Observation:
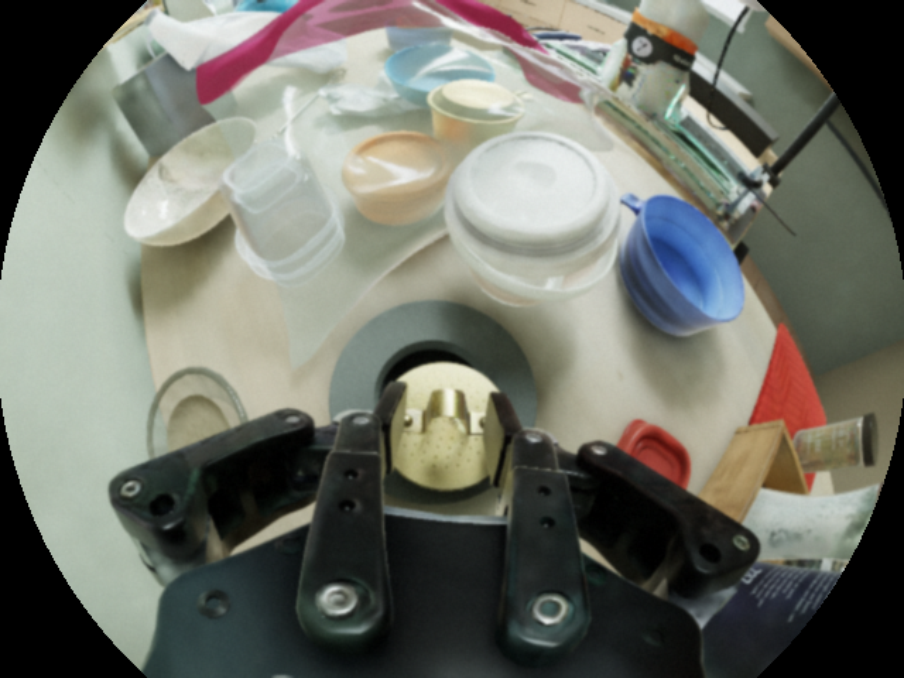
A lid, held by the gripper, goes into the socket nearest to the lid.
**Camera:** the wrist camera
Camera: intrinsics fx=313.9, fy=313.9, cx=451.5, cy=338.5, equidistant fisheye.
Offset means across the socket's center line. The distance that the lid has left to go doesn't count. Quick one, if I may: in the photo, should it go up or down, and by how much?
Up, 14.6 mm
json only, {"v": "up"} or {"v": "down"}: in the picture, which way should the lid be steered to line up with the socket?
{"v": "up"}
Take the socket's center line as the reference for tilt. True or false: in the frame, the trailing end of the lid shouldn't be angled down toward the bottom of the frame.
False
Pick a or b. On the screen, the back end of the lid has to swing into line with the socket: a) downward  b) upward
a
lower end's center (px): (445, 424)
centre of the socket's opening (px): (433, 397)
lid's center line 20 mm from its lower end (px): (448, 409)
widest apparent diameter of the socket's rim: 119 px
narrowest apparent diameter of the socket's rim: 116 px
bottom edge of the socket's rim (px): (433, 457)
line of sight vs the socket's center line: 9 degrees
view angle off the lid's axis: 17 degrees
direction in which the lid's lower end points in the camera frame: [-0.09, 0.53, 0.85]
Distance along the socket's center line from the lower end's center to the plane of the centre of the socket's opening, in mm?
Can't tell exactly when looking along the axis: about 6 to 22 mm. A side view would help.
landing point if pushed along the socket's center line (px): (443, 426)
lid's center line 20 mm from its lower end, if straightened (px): (447, 421)
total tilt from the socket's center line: 13 degrees
